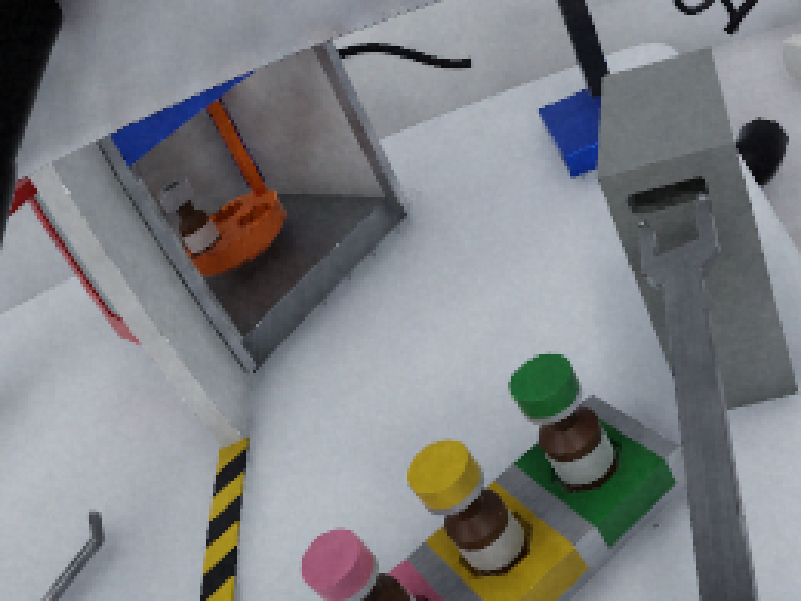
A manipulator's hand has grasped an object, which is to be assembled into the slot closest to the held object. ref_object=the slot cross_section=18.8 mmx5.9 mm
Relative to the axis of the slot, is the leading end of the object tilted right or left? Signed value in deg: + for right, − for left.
-1
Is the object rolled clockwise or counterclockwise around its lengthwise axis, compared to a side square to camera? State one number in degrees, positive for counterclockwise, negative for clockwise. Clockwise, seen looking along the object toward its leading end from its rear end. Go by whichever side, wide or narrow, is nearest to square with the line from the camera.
18
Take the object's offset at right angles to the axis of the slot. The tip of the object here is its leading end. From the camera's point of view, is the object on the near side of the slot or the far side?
The near side.
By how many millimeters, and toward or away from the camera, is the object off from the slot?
2 mm toward the camera.
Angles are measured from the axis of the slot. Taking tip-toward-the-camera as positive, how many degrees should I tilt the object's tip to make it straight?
-5 degrees
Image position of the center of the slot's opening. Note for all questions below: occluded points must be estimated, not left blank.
(668, 196)
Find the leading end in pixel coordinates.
(672, 209)
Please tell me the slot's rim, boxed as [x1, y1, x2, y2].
[627, 176, 707, 214]
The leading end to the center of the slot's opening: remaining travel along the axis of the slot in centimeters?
0.9 cm
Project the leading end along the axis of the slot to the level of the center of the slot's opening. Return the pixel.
(670, 187)
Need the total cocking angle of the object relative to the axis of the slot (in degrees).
5°
